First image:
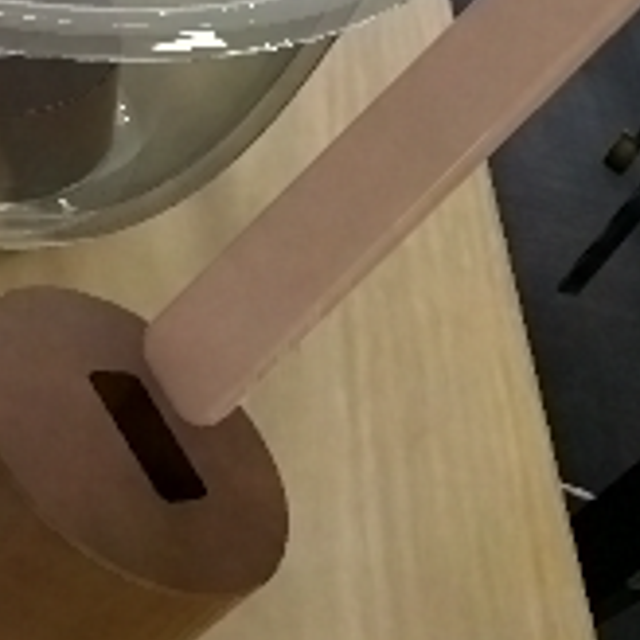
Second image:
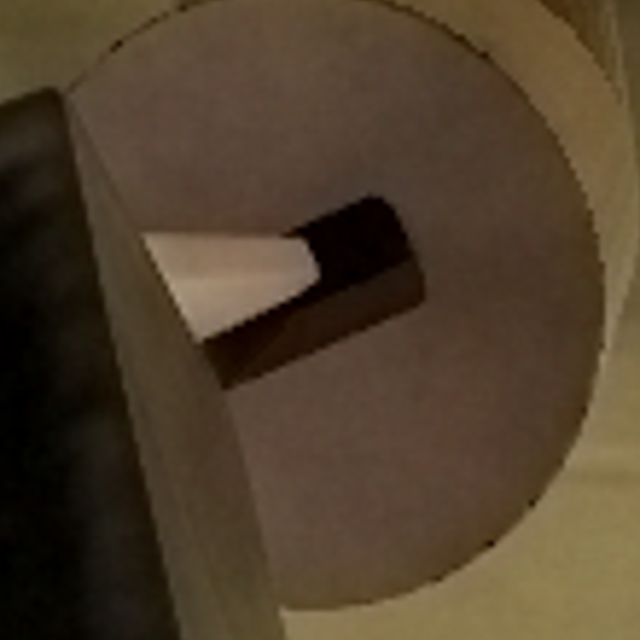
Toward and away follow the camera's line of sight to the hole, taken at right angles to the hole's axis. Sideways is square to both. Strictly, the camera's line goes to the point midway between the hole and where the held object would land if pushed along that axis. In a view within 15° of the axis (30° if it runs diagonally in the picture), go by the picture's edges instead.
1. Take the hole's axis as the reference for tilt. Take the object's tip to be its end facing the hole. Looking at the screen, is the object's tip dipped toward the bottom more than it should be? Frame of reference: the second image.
Yes
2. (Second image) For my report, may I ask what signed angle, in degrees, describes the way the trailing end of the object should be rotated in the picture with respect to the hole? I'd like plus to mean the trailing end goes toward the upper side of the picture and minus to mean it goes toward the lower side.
-9°
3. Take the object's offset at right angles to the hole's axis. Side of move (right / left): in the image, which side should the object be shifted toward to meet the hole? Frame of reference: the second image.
Right
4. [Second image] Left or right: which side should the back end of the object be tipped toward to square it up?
Right
